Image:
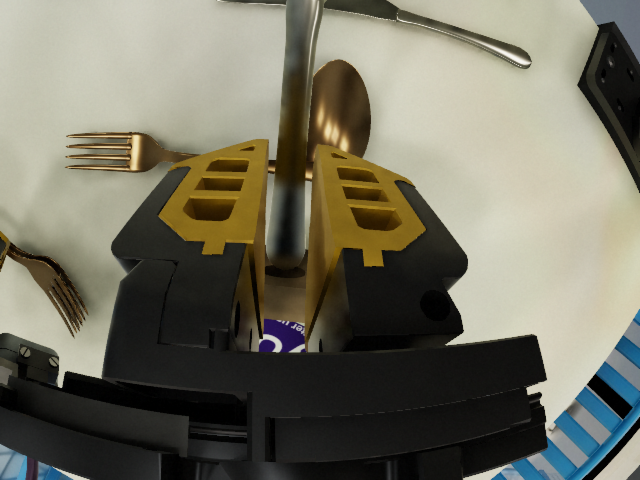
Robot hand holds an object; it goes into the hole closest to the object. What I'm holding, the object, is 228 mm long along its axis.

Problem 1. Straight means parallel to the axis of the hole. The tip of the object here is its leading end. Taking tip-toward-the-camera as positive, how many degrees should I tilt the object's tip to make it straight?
2 degrees
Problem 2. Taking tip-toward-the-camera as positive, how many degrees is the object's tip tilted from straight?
-2 degrees
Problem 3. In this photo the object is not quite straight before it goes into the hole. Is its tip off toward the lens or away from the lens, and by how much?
Away from the lens, 2°
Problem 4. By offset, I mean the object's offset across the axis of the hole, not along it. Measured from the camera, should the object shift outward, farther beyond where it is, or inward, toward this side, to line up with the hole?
Inward
